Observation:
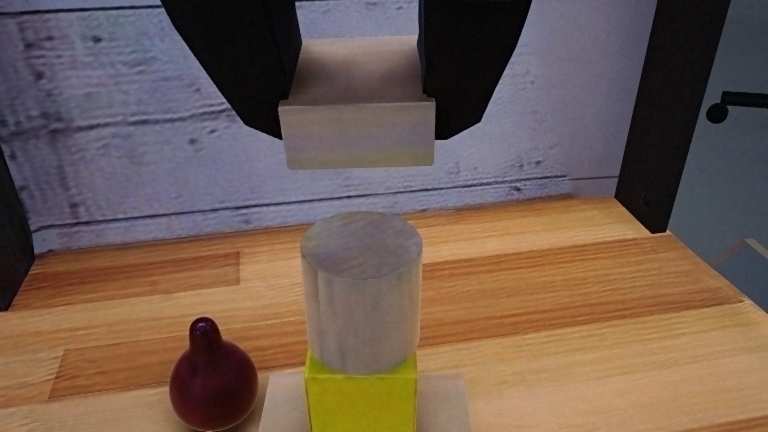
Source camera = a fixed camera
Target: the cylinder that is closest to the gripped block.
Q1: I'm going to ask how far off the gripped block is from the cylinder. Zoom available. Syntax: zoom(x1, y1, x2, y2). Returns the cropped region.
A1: zoom(230, 0, 570, 340)
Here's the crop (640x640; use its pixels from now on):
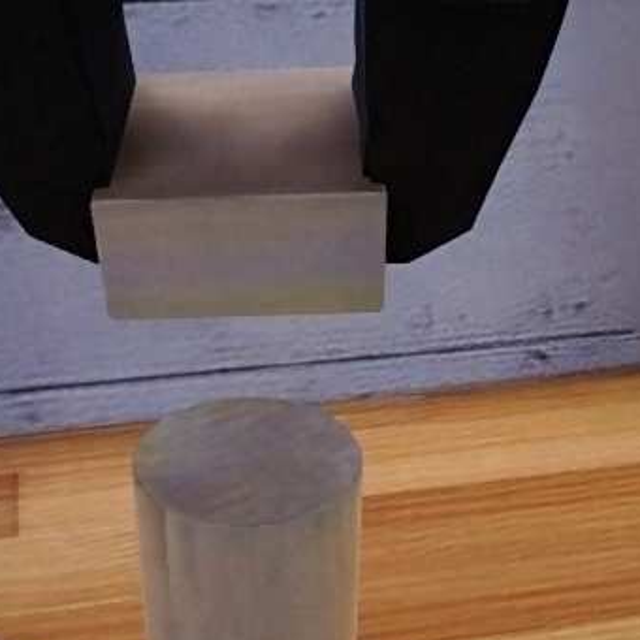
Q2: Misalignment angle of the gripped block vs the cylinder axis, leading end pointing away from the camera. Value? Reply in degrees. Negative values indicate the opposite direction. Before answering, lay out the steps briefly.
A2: Leading end at (248, 243)
10 mm back along its center line: (243, 166)
If it were straight, that would be at (247, 160)
The difference has a component of 4.5 px toward the camera
At about 3.12 px/mm, that's 4.5 / 3.12 = 1.4 mm
Its tail end leans asin(1.4 / 10) = 8° that way, so its leading end points away from the camera
Answer: 8
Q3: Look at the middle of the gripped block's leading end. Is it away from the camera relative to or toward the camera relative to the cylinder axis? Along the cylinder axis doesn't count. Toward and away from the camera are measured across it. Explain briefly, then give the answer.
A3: Leading end at (248, 243), cylinder at (247, 453)
Gap along the axis ≈ 27.9 mm
Pushed straight on, it lands at (252, 445)
Its miss has a component of 8.4 px away from the camera
Scale that way ≈ 4.34 px/mm
Offset = 8.4 / 4.34 = 1.9 mm
Answer: away
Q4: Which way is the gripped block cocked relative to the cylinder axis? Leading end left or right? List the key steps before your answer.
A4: Leading end at (248, 243)
10 mm back along its center line: (243, 166)
If it were straight, that would be at (247, 160)
The difference has a component of 3.5 px left
At about 9.03 px/mm, that's 3.5 / 9.03 = 0.4 mm
Its tail end leans asin(0.4 / 10) = 2° that way, so its leading end points right
Answer: right
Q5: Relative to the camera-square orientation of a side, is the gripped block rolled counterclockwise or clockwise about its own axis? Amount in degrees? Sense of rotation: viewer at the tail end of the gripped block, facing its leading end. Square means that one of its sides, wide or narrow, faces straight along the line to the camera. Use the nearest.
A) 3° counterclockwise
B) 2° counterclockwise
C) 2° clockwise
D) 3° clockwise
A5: D
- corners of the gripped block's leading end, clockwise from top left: (134, 183), (368, 176), (384, 314), (107, 322)
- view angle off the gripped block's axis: 58°
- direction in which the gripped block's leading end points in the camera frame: [0.03, 0.77, 0.64]
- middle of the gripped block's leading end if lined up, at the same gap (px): (242, 250)
